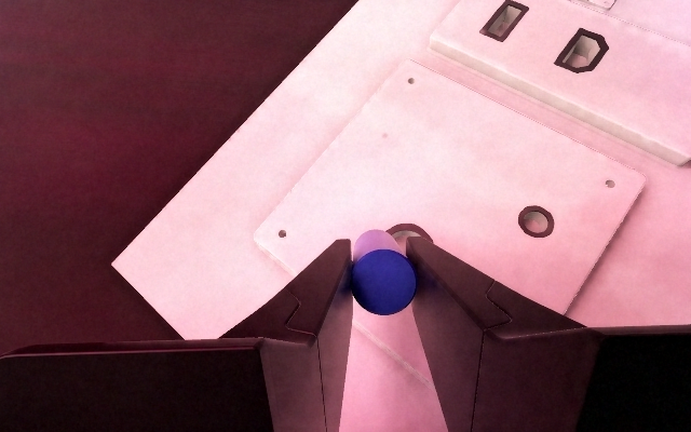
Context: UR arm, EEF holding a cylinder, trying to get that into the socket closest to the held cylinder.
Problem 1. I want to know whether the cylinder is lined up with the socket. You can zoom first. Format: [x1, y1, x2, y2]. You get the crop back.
[270, 90, 510, 330]
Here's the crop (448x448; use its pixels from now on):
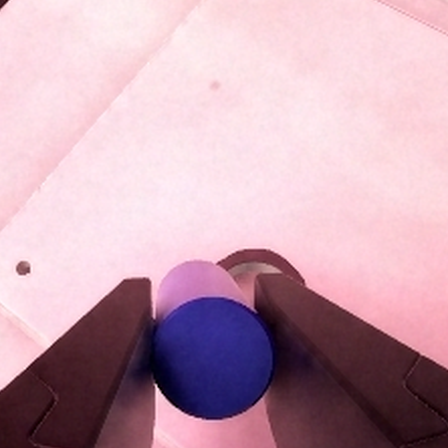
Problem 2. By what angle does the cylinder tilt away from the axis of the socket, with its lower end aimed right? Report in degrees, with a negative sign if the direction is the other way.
-3
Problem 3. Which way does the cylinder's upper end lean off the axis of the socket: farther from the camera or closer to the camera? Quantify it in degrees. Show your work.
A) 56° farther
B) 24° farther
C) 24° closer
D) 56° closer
Lower end at (197, 300)
30 mm back along its center line: (204, 328)
If it were straight, that would be at (184, 249)
The difference has a component of 76.0 px closer to the camera
At about 6.15 px/mm, that's 76.0 / 6.15 = 12.4 mm
Its upper end leans asin(12.4 / 30) = 24° that way, so its lower end points farther from the camera
Answer: C
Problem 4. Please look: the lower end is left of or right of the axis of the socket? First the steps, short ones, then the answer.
Lower end at (197, 300), socket at (253, 300)
Gap along the axis ≈ 7.4 mm
Pushed straight in, it lands at (200, 309)
Its miss has a component of 54.5 px left
Scale that way ≈ 4.9 px/mm
Offset = 54.5 / 4.9 = 11.1 mm
Answer: left
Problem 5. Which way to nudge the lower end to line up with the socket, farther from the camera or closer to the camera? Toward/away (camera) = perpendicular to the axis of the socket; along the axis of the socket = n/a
farther
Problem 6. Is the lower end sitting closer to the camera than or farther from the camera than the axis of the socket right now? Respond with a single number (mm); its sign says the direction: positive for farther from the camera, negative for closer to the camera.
-0.9
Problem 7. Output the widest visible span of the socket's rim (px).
85
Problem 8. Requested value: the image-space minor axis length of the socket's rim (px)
80
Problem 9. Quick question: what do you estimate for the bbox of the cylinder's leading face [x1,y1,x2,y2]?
[156, 259, 238, 340]
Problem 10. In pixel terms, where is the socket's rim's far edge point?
(248, 260)
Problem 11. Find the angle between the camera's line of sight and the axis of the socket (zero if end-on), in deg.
15
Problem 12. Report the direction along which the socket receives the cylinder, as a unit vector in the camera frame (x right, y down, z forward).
[0.14, 0.35, 0.93]
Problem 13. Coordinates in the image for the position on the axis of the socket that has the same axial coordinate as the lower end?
(254, 290)
